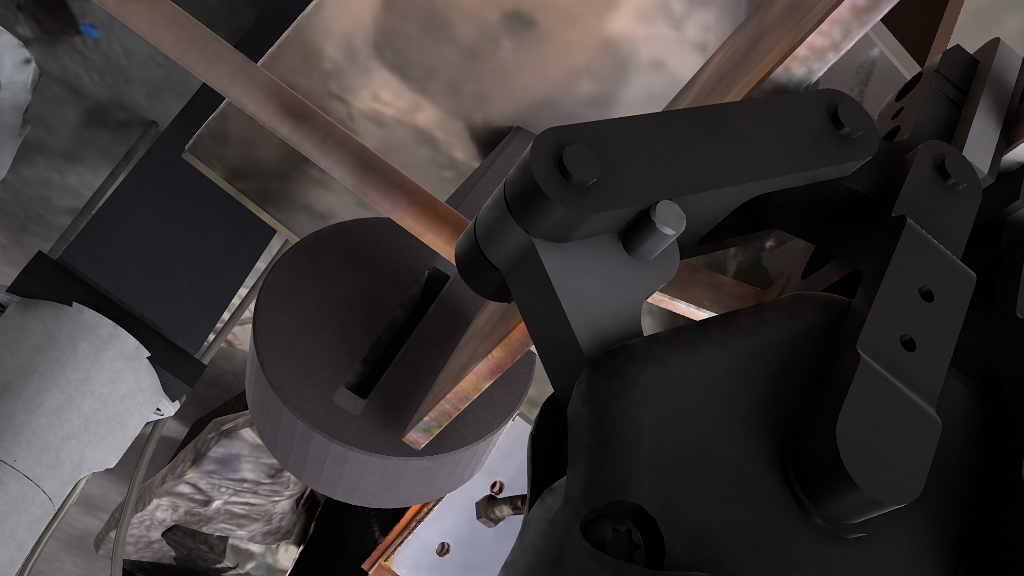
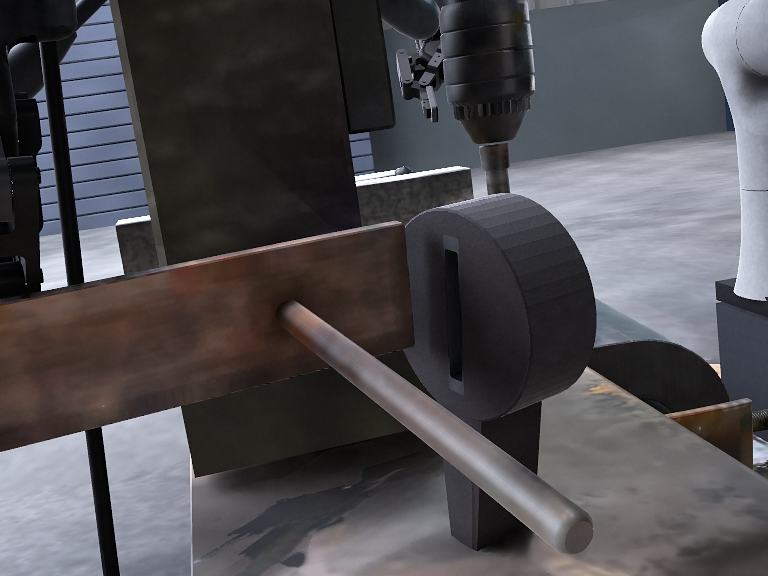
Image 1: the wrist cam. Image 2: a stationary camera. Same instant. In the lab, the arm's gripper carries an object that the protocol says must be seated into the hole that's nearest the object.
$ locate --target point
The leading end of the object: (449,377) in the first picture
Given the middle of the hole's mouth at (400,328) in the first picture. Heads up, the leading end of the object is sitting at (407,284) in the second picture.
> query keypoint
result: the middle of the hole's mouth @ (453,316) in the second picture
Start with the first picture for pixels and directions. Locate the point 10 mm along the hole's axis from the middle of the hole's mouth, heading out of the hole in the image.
(406,309)

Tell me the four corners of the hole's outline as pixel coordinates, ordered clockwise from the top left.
(431,264), (452,276), (365,400), (342,387)

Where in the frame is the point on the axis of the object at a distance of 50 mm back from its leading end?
(529,292)

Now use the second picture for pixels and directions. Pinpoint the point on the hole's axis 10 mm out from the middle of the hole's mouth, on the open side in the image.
(433,322)

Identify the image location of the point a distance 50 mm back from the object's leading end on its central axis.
(287,311)

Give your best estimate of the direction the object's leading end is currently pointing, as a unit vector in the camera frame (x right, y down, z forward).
[0.90, -0.20, 0.39]

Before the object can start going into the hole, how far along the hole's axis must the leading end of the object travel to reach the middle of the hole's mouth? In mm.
5.7 mm

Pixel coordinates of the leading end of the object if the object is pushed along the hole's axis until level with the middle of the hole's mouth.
(419,280)

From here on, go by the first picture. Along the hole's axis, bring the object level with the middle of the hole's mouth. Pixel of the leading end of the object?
(445,387)

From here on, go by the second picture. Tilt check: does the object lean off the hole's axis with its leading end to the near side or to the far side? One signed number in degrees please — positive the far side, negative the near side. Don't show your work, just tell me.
-10

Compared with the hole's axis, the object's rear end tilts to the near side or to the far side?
far side

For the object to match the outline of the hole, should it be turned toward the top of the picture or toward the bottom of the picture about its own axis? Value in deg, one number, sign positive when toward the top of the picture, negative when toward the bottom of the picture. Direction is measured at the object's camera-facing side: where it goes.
-1

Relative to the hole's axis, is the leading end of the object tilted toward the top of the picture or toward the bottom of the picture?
down

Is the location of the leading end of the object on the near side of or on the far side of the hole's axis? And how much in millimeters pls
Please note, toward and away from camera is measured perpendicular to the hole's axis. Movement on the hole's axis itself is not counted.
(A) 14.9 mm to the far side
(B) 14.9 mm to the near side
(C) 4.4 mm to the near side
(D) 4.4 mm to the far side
A

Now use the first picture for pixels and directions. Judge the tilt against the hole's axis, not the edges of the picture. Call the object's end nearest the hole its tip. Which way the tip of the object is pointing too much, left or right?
It points too much to the left.

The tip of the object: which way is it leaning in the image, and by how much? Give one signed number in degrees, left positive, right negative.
11°
